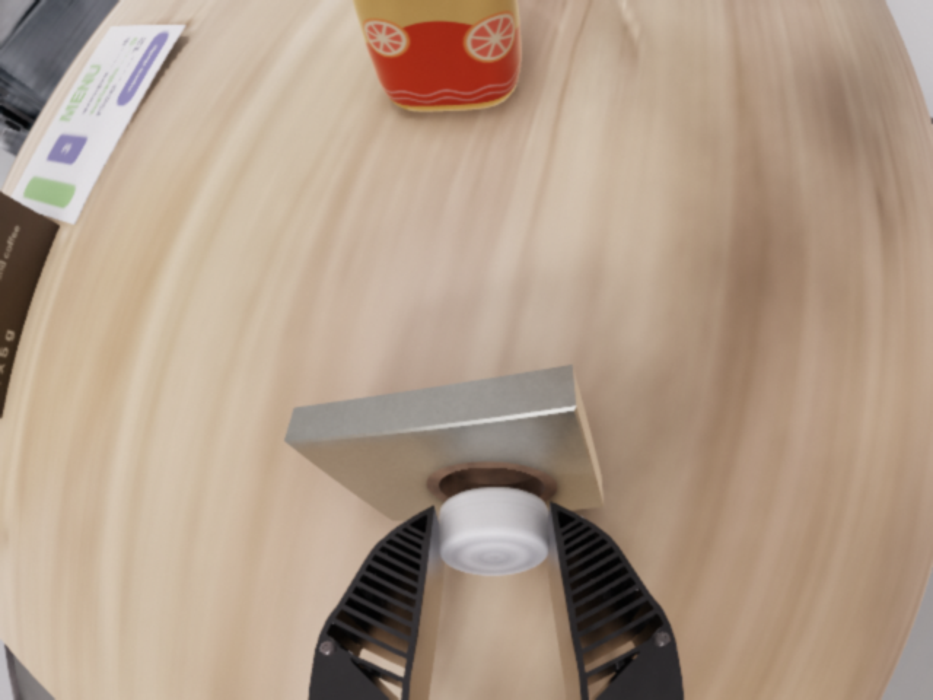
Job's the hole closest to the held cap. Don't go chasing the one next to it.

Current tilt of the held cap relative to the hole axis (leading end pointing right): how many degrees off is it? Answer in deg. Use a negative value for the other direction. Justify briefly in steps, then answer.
Leading end at (493, 515)
10 mm back along its center line: (494, 545)
If it were straight, that would be at (492, 548)
The difference has a component of 1.6 px right
At about 3.6 px/mm, that's 1.6 / 3.6 = 0.4 mm
Its rear end leans asin(0.4 / 10) = 2° that way, so its leading end points left
Answer: -2
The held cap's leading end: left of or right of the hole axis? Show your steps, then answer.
Leading end at (493, 515), hole at (491, 489)
Gap along the axis ≈ 9.2 mm
Pushed straight in, it lands at (494, 486)
Its miss has a component of 3.1 px right
Scale that way ≈ 3.34 px/mm
Offset = 3.1 / 3.34 = 0.9 mm
Answer: Right
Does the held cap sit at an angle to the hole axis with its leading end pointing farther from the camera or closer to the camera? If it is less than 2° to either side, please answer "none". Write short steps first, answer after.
If it were straight, the held cap would be seen about 71° from end-on
It's seen about 60° from end-on
Its rear end leans 71 - 60 = 11° closer to the camera, so its leading end points farther from the camera
Answer: Farther
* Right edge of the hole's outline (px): (544, 490)
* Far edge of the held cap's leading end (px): (493, 539)
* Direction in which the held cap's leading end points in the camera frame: [0.02, -0.64, 0.77]
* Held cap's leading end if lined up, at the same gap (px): (490, 517)
